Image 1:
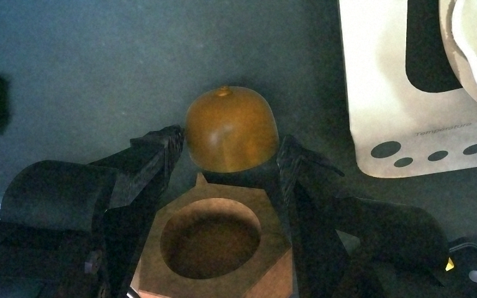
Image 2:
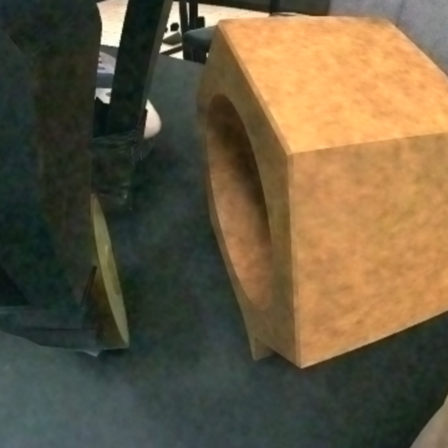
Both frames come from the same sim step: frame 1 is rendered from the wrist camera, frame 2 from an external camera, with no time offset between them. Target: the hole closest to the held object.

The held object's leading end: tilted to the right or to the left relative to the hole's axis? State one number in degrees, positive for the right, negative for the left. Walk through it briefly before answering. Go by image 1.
Leading end at (234, 145)
30 mm back along its center line: (225, 90)
If it were straight, that would be at (225, 90)
The difference has a component of 0.7 px to the left
At about 2.24 px/mm, that's 0.7 / 2.24 = 0.3 mm
Its back end leans asin(0.3 / 30) = 1° that way, so its leading end points to the right
Answer: 1
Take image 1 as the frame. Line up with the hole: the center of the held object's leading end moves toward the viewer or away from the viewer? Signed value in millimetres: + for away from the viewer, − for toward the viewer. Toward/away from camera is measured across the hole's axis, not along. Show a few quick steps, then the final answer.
Image 1: leading end at (234, 145), hole at (210, 231)
Image 2: leading end at (114, 268), hole at (232, 201)
Let g be the gap along the axis, d the offset away from image 1's camera, and s the offset to the right in image 1
s ≈ 20.1 mm
In image 1 it looks 37.0 mm out along the axis: 0.65 g + 0.76 d - 0.08 s = 37.0
In image 2 it looks 37.9 mm out along the axis: 0.98 g + 0.09 d + 0.19 s = 37.9
Solving: g = 32.7 mm, d = 22.9 mm
Answer: -22.9
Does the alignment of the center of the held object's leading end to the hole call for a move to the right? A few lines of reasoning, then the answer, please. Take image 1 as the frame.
Leading end at (234, 145), hole at (210, 231)
Gap along the axis ≈ 32.7 mm
Pushed straight in, it lands at (241, 192)
Its miss has a component of 37.6 px to the right
Scale that way ≈ 1.87 px/mm
Offset = 37.6 / 1.87 = 20.1 mm
Answer: no
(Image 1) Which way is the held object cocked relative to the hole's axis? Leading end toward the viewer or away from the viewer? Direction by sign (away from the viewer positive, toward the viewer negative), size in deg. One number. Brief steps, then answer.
If it were straight, the held object would be seen about 56° from end-on
It's seen about 55° from end-on
Its back end leans 56 - 55 = 1° toward the viewer, so its leading end points away from the viewer
Answer: 1
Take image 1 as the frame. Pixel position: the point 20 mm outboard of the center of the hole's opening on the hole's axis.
(203, 203)
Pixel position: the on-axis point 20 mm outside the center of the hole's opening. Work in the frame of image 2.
(146, 220)
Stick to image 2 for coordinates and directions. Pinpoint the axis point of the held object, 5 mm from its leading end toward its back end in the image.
(98, 272)
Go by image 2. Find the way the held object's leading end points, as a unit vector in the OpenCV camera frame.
[0.92, -0.20, 0.34]
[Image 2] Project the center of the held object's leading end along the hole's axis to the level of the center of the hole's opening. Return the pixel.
(221, 244)
